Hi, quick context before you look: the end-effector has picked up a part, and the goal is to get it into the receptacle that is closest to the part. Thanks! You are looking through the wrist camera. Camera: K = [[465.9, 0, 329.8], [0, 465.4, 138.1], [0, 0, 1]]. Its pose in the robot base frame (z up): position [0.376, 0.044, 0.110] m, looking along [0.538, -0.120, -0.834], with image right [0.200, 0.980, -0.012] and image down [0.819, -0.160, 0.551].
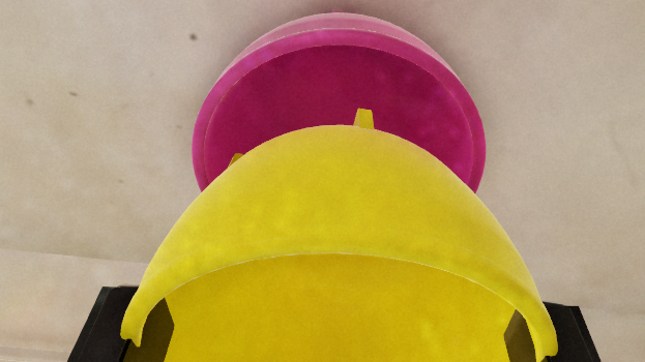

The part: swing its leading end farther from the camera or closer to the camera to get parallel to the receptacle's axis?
Farther
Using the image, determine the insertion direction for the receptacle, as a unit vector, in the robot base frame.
[0.00, 0.00, -1.00]
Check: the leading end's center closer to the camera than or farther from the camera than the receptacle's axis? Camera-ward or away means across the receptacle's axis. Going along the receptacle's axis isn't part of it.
Farther
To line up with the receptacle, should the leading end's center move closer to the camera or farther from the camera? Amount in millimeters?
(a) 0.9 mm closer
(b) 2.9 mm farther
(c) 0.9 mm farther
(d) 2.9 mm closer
d
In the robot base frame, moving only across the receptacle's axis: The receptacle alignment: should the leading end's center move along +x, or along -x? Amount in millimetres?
-x, 2.9 mm
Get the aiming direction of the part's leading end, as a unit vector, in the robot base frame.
[-0.09, 0.04, -1.00]
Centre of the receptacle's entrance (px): (337, 172)
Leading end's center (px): (339, 198)
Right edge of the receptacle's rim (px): (473, 171)
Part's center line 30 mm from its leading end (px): (336, 346)
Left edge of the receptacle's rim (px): (203, 172)
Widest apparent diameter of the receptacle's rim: 273 px
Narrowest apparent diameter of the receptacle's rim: 218 px
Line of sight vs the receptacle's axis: 37.6 degrees
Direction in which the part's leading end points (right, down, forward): [0.03, -0.62, 0.78]
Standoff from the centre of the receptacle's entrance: 4.6 mm
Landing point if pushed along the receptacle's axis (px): (339, 183)
